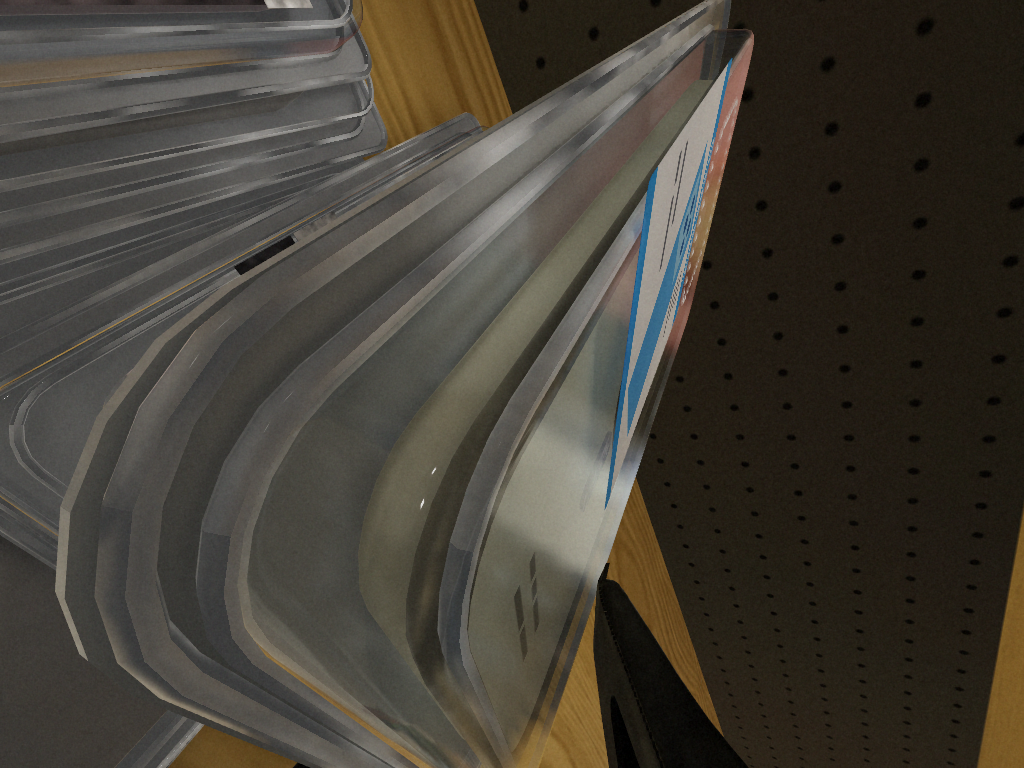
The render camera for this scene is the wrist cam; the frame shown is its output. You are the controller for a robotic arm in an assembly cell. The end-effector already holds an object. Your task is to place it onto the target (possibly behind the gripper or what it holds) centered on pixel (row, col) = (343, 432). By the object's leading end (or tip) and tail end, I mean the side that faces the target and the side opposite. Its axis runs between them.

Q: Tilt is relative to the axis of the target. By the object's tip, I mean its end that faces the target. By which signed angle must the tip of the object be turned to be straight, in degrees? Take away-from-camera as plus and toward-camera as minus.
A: +10°

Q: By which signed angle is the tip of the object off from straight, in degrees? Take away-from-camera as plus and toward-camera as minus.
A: -10°

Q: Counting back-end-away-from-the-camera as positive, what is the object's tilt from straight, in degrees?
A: 10 degrees

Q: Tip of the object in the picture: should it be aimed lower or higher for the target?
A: lower

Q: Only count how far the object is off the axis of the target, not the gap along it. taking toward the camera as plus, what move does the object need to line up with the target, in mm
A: +8.0 mm

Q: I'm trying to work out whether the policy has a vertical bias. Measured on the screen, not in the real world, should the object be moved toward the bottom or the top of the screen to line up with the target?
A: Bottom

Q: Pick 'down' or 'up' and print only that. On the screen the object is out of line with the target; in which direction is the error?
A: up
